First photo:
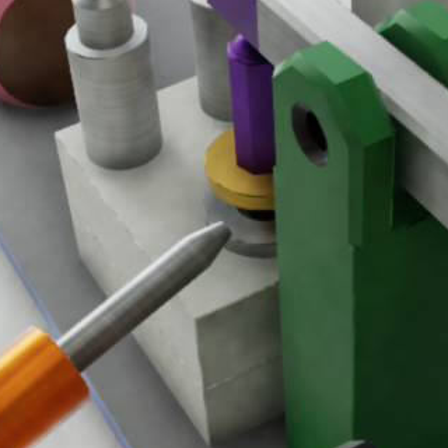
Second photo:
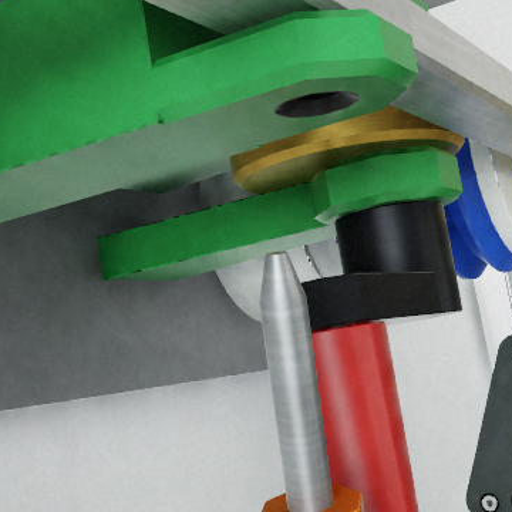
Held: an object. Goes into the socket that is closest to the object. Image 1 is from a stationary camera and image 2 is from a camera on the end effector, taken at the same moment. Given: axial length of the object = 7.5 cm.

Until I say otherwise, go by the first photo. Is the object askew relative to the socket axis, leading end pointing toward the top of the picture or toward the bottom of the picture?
up

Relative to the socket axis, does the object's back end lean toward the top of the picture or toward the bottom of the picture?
down

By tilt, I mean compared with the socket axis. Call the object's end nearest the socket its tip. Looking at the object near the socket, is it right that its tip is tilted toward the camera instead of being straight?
No

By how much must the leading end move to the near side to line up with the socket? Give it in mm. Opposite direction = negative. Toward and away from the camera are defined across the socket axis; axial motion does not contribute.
6

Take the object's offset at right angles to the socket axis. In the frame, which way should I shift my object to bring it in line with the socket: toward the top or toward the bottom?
top

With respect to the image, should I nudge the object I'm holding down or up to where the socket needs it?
up
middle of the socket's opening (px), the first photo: [309, 134]
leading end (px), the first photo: [225, 228]
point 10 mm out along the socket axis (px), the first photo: [252, 158]
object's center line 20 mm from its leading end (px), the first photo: [128, 307]
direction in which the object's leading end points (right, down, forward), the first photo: [0.77, -0.59, 0.25]
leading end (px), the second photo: [276, 253]
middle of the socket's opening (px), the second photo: [316, 104]
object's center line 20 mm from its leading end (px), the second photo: [297, 406]
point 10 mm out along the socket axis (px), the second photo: [329, 183]
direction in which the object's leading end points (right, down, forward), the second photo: [-0.13, -0.99, -0.10]
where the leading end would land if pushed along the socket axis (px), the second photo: [256, 127]
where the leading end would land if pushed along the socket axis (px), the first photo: [317, 189]
